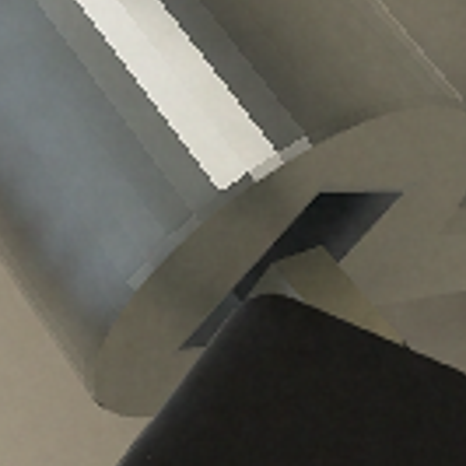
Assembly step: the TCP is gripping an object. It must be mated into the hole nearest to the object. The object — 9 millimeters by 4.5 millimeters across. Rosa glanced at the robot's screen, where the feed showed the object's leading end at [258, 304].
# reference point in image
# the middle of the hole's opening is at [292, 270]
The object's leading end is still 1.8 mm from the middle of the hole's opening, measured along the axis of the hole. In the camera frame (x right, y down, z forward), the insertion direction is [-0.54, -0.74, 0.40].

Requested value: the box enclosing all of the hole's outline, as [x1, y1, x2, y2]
[178, 190, 405, 349]

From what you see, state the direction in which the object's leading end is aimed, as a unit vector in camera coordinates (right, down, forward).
[-0.60, -0.73, 0.33]

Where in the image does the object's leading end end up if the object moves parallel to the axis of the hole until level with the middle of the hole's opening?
[241, 281]

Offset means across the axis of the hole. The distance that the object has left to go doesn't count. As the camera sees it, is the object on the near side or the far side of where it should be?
the near side

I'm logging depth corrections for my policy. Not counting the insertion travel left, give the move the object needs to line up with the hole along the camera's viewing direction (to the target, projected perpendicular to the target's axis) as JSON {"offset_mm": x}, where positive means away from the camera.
{"offset_mm": 3.4}

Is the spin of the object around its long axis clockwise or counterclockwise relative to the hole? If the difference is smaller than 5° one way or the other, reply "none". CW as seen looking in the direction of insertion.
counterclockwise

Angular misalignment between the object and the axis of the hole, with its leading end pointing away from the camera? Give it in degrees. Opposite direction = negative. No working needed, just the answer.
-4

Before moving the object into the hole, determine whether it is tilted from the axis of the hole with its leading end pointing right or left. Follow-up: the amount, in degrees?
3° left

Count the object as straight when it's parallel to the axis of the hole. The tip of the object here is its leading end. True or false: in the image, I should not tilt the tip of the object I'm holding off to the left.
True

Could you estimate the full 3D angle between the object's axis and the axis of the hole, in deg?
5
